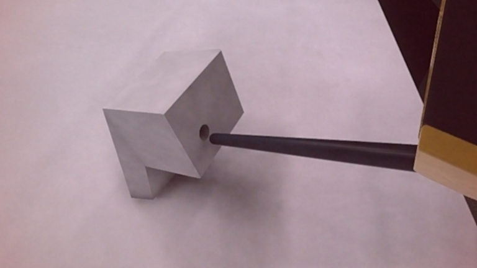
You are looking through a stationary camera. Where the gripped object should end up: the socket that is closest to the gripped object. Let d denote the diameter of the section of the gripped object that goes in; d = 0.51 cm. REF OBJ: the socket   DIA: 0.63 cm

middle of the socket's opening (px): [204, 132]
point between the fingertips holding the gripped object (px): [440, 165]
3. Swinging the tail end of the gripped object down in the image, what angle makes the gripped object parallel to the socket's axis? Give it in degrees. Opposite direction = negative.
2
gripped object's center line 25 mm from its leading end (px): [269, 144]
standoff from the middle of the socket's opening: 2.2 mm
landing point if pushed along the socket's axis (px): [206, 137]
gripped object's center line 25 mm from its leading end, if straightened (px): [270, 146]
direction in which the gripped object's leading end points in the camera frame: [-0.84, -0.07, 0.54]
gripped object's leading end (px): [210, 138]
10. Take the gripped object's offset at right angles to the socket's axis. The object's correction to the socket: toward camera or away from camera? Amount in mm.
Toward camera, 1.5 mm.
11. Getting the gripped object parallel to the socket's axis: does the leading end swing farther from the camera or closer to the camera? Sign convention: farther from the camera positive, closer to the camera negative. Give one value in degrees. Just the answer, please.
-2
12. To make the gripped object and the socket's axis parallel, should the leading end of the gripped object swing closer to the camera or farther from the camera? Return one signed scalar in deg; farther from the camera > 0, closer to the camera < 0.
-2
